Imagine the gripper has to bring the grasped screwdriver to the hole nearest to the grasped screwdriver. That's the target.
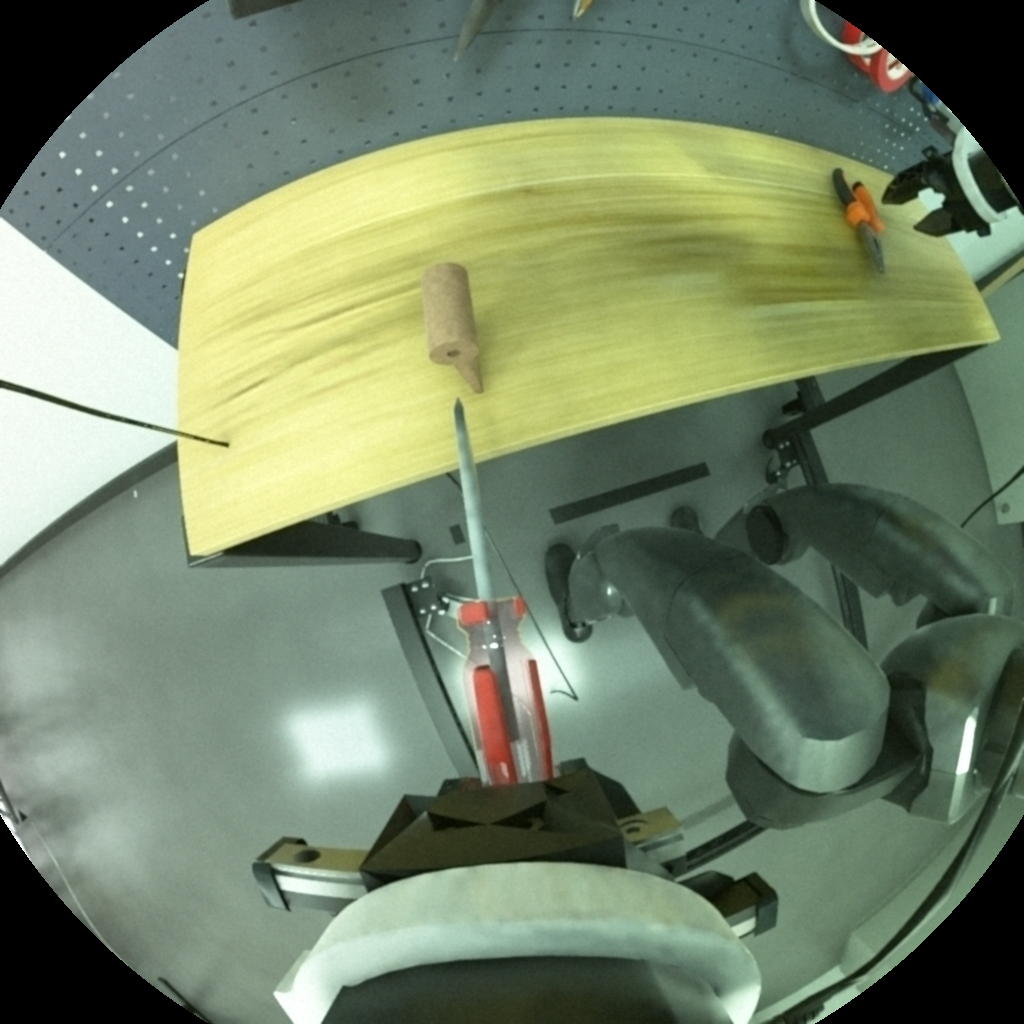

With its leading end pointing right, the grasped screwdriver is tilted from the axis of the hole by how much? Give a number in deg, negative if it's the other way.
0.1
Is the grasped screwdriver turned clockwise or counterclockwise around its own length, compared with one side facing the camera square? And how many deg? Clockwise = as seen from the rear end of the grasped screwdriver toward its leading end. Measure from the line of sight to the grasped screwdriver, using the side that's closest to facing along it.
Unclear from this view: somewhere between 9.0 degrees clockwise and 29.0 degrees counterclockwise. I'd look again from closer, or from another side.
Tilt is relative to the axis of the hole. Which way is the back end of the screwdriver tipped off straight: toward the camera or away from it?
The back end is tipped toward the camera.
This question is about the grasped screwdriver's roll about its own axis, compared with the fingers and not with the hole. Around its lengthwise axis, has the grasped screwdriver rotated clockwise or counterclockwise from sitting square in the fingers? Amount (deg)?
Can't tell exactly from this view: somewhere between 6.0 degrees clockwise and 32.0 degrees counterclockwise. I'd look again from closer, or from another side.
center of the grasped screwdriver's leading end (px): (458, 398)
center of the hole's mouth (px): (453, 353)
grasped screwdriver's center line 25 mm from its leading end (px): (465, 453)
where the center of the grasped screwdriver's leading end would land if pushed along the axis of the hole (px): (452, 354)
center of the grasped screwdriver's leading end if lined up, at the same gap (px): (459, 397)
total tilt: 9.8 degrees
